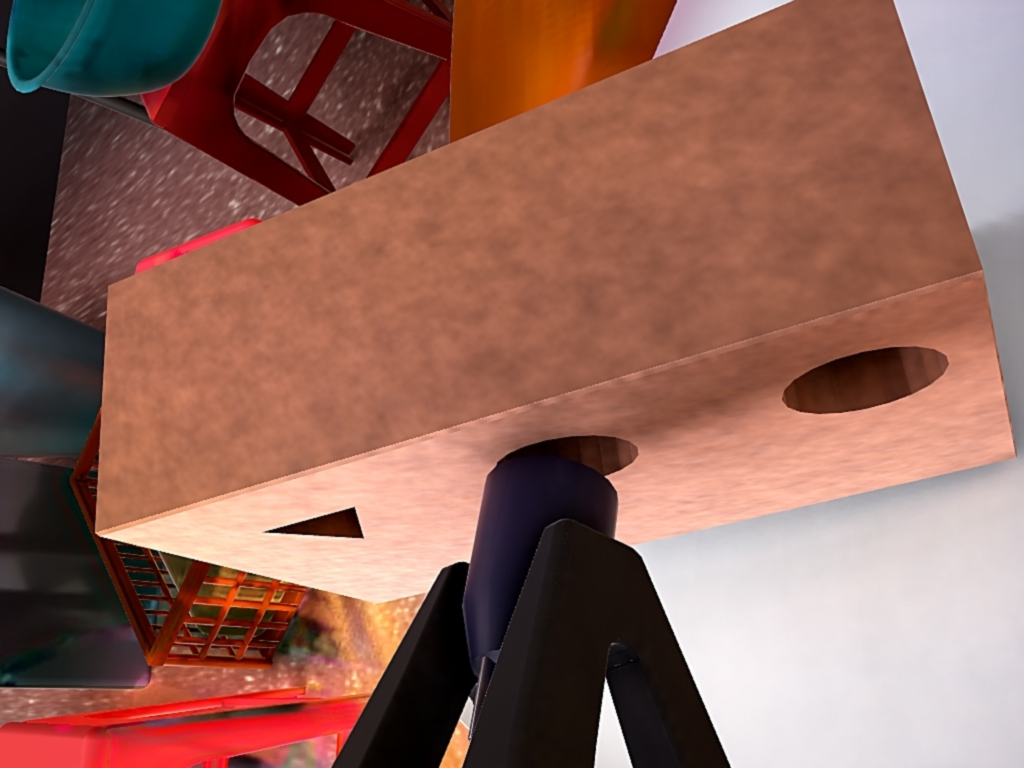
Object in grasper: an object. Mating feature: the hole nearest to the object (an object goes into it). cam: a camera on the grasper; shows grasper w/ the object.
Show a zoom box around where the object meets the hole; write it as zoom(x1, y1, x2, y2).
zoom(370, 270, 730, 630)
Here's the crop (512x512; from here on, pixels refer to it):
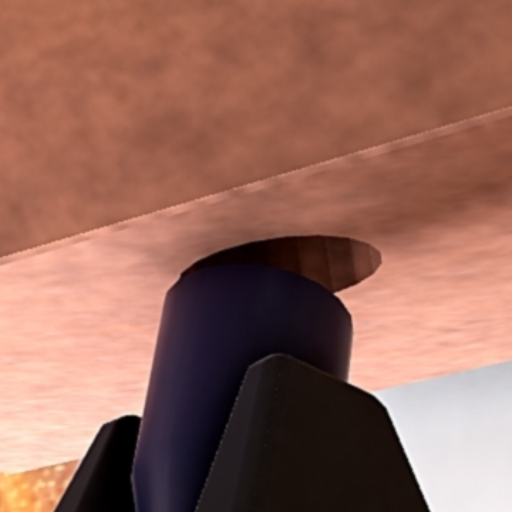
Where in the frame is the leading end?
[257, 320]
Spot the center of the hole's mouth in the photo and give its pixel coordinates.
[279, 273]
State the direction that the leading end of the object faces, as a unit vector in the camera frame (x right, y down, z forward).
[0.15, -0.77, 0.63]
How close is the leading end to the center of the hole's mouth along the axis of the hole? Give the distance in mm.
5.2 mm
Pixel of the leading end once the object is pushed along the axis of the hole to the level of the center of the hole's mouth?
[250, 268]
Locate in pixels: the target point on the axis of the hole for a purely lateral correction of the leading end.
[286, 324]
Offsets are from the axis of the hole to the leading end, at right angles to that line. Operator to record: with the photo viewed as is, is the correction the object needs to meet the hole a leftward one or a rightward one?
Rightward
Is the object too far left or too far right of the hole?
left
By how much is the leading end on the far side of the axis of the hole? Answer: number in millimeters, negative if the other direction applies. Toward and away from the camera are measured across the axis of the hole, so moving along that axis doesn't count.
-2.4
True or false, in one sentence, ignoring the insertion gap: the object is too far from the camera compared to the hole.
False, it is not too far from the camera.
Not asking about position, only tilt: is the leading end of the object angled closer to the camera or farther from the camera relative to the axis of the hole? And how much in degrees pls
17° farther
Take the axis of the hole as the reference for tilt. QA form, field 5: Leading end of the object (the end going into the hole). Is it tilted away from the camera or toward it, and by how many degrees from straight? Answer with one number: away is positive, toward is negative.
17°
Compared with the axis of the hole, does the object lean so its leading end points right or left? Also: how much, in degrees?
13° right
